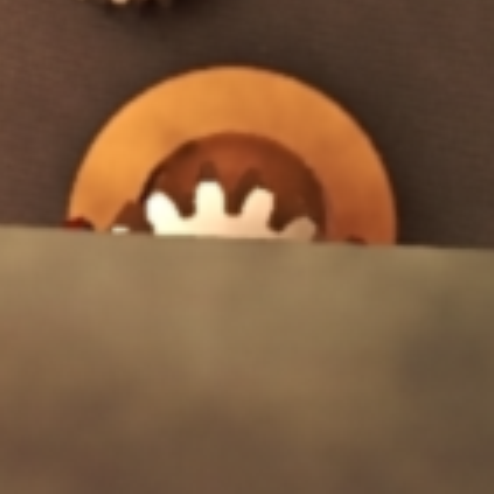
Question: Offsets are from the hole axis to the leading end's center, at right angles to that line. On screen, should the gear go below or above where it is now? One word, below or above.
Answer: above

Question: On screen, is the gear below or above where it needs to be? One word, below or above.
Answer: below

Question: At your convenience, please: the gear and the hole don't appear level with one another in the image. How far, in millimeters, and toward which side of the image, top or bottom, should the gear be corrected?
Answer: Toward the top, 2.9 mm

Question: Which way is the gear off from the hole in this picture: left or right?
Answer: left
